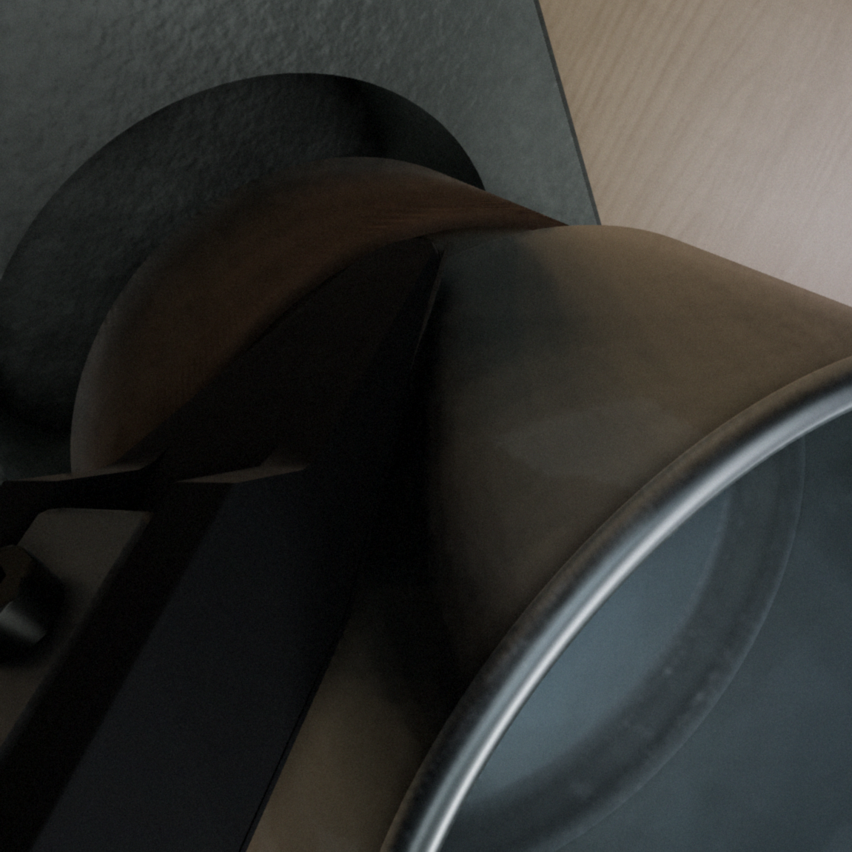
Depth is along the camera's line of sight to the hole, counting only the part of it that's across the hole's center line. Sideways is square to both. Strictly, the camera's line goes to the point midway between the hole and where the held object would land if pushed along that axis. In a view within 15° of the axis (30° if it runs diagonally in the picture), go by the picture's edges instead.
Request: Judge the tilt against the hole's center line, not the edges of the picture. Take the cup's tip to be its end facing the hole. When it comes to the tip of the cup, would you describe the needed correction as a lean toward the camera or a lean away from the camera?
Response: Toward

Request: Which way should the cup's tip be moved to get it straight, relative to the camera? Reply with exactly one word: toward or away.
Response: toward

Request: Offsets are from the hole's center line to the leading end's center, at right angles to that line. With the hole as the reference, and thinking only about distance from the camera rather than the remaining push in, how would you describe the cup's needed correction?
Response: Closer to the camera
